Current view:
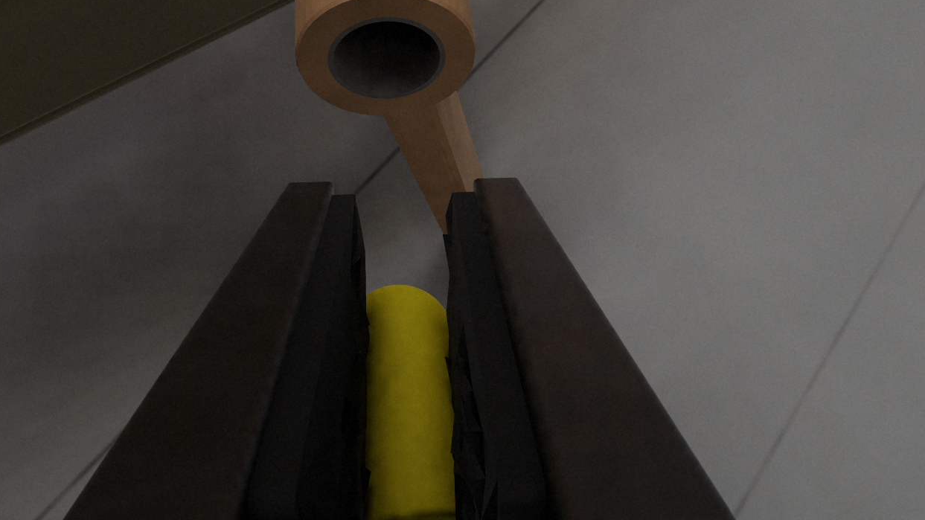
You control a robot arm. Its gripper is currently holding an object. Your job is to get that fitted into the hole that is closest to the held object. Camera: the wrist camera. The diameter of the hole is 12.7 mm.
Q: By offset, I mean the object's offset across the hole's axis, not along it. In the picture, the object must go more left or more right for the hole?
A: More right
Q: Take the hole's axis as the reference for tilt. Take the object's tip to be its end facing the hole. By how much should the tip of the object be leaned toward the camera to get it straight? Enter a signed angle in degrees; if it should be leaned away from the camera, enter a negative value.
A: 3°
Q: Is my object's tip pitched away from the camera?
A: Yes.
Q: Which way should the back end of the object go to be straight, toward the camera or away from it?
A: Away from the camera, by 3°.
